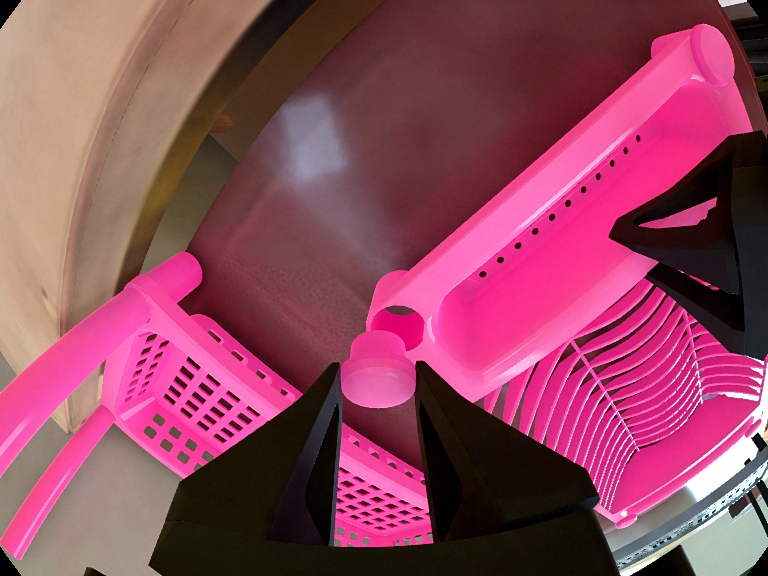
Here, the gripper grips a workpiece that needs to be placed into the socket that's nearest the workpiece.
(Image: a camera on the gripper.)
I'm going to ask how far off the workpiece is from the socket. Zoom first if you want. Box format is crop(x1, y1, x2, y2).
crop(270, 270, 430, 430)
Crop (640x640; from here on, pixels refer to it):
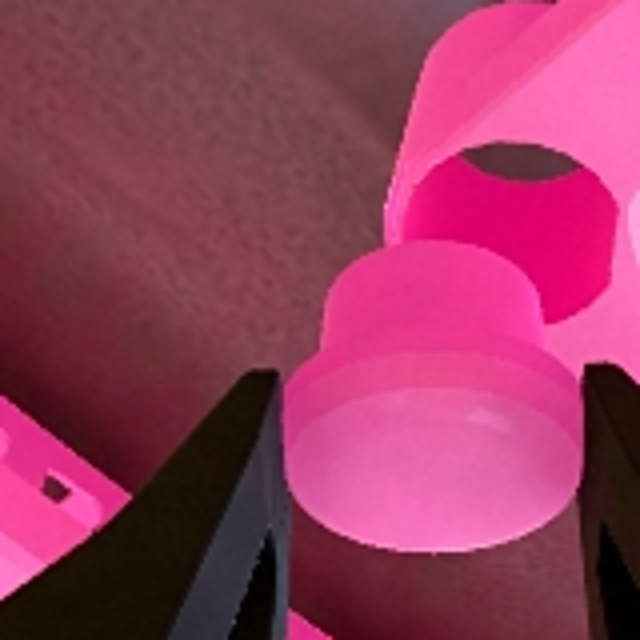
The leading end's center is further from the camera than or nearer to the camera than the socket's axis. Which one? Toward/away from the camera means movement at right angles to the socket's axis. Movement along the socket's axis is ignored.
Further
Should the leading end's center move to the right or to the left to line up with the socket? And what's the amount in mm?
Right, 7 mm
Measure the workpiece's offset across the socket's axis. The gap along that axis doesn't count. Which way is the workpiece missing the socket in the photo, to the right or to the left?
It's missing it to the left.
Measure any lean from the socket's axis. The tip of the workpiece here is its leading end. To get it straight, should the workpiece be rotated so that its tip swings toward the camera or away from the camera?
Away from the camera
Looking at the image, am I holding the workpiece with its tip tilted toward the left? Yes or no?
Yes
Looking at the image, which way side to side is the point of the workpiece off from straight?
Left
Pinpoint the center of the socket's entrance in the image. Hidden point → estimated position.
x=513, y=239
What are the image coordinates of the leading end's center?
x=432, y=316
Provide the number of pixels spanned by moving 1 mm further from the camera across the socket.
7.8
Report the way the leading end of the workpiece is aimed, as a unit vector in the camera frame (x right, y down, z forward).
[-0.02, -0.61, 0.79]
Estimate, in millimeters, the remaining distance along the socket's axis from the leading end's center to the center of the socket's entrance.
9 mm
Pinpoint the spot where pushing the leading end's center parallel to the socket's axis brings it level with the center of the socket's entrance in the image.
x=441, y=266
